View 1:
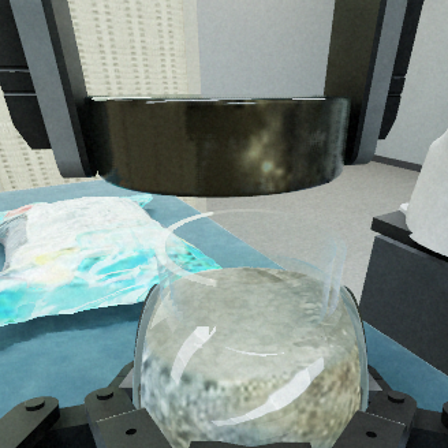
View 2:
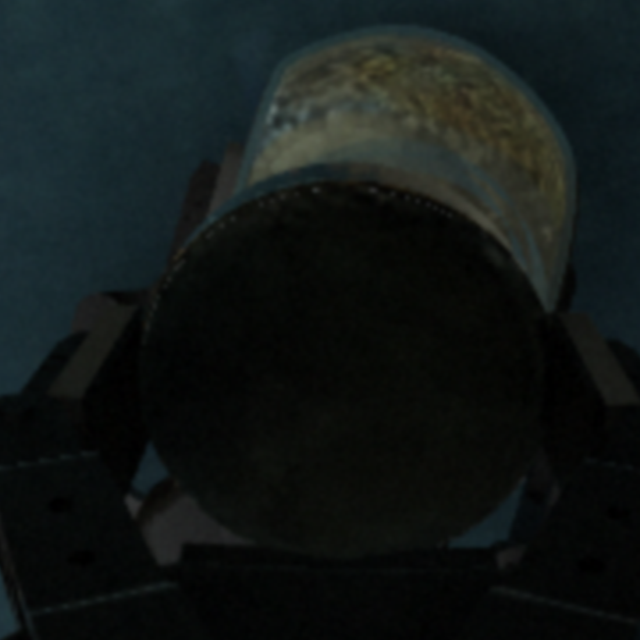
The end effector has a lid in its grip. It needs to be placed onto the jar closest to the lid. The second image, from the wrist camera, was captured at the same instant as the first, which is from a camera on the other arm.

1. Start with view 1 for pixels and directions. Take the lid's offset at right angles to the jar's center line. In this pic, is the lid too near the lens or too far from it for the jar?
Too near
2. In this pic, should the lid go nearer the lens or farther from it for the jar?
Farther
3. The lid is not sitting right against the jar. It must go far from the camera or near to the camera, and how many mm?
Far from the camera, by 1.5 mm.
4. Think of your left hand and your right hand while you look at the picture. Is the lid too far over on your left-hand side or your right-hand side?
It's too far over on the left-hand side.
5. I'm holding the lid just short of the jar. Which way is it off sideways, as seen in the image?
Left.
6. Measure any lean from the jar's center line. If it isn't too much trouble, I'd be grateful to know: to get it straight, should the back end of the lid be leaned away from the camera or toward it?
Toward
